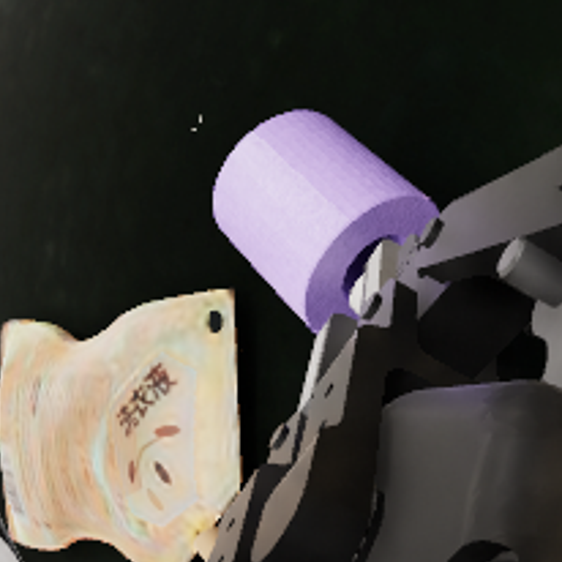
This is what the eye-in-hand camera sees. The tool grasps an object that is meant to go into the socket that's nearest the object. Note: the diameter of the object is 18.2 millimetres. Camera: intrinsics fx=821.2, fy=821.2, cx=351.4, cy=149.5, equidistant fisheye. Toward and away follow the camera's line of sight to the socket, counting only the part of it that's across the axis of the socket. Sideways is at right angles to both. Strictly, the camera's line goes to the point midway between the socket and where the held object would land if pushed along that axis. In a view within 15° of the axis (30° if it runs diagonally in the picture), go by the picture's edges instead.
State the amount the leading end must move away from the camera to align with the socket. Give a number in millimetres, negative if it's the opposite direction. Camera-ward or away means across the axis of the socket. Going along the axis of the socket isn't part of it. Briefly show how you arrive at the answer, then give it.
Leading end at (373, 282), socket at (376, 269)
Gap along the axis ≈ 3.1 mm
Pushed straight in, it lands at (365, 275)
Its miss has a component of 4.0 px towards the camera
Scale that way ≈ 2.31 px/mm
Offset = 4.0 / 2.31 = 1.7 mm
Final answer: 1.7

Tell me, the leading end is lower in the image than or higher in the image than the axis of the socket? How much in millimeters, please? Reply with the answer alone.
Lower, 2.7 mm

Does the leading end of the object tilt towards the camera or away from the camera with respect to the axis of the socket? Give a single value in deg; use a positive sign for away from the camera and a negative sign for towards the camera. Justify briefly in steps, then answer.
If it were straight, the object would be seen about 58° from end-on
It's seen about 64° from end-on
Its rear end leans 64 - 58 = 6° away from the camera, so its leading end points towards the camera
Final answer: -6

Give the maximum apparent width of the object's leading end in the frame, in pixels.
65 px

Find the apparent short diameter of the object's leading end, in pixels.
28 px

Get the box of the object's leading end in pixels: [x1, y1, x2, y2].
[347, 257, 398, 307]

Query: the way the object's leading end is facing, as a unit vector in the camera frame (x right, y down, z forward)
[-0.62, -0.56, 0.55]

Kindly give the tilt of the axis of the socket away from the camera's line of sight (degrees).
57°
